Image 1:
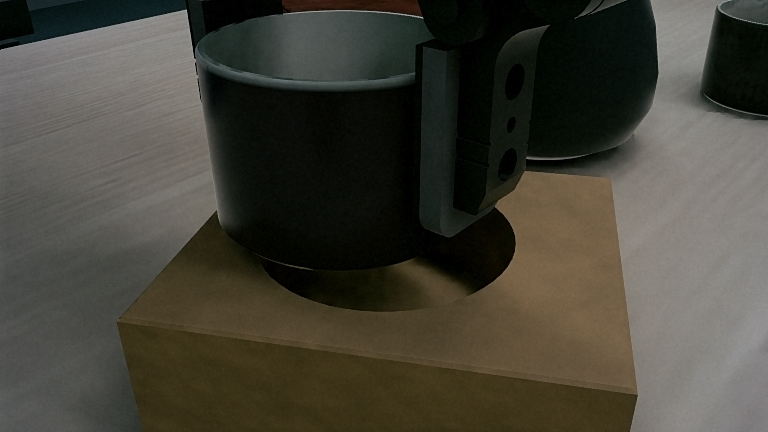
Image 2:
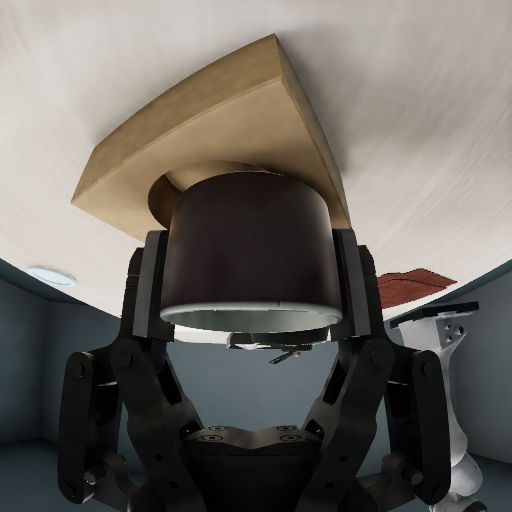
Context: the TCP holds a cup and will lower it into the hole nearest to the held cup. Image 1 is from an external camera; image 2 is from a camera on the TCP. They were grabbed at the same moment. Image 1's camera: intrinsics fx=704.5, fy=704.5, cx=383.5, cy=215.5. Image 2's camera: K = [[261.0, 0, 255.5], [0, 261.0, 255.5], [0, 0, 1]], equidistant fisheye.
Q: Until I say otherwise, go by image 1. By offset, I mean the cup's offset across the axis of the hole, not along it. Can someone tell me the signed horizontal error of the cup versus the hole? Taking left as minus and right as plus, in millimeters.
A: -10 mm
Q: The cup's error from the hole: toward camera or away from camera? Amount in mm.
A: Away from camera, 6 mm.
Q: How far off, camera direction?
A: 6 mm too far from the camera.
